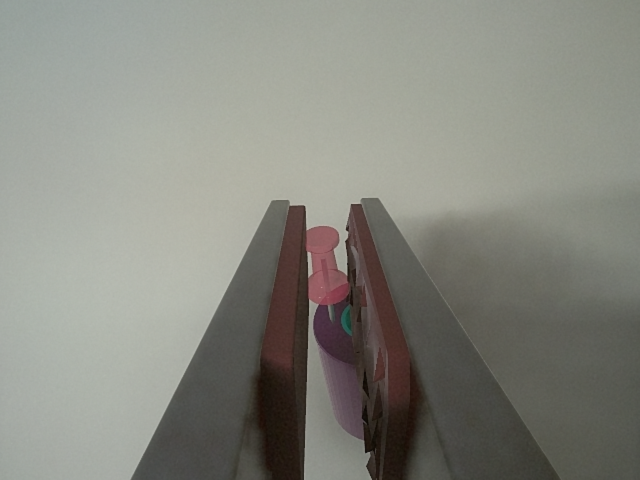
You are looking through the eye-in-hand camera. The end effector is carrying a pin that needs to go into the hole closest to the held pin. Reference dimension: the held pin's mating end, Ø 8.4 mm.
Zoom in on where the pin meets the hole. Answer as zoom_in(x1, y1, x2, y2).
zoom_in(250, 200, 440, 390)
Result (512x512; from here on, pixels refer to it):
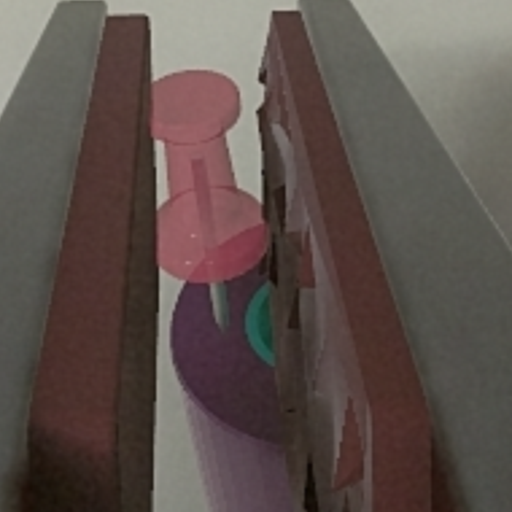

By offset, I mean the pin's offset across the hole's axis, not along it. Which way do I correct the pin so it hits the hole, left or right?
right

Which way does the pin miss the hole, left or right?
left

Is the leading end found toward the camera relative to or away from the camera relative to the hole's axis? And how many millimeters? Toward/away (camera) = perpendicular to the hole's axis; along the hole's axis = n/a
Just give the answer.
3 mm toward

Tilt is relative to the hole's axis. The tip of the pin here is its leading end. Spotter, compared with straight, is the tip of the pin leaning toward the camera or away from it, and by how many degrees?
Toward the camera, 5.5°

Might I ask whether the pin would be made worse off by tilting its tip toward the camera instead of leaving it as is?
Yes
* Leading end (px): [225, 339]
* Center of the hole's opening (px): [314, 319]
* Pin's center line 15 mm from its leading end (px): [203, 194]
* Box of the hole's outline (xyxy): [256, 275, 372, 367]
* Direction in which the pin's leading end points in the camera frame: [0.12, 0.82, 0.57]
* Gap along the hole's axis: 3 mm
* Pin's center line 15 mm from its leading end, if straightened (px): [201, 208]
